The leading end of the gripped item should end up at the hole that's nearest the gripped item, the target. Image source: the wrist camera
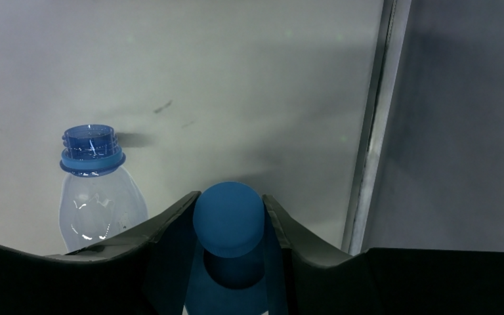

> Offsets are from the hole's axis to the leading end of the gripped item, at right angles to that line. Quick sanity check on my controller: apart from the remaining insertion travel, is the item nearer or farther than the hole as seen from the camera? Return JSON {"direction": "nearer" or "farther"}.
{"direction": "farther"}
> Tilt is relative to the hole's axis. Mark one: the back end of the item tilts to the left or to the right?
left
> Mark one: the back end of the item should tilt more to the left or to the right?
right
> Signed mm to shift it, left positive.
-6.4 mm
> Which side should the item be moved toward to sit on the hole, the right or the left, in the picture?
right
